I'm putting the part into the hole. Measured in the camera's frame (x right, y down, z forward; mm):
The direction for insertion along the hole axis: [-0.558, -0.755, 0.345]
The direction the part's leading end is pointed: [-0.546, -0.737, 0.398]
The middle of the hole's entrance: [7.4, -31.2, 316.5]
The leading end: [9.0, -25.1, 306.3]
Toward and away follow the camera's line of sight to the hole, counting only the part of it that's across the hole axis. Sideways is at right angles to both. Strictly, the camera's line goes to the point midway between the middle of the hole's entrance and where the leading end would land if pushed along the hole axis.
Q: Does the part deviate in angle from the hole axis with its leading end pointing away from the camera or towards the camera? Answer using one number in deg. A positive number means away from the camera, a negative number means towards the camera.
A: 3

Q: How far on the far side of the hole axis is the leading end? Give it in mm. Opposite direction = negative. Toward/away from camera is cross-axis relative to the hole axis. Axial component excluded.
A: -7.7

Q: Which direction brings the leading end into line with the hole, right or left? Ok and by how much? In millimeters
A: Right, 1.7 mm
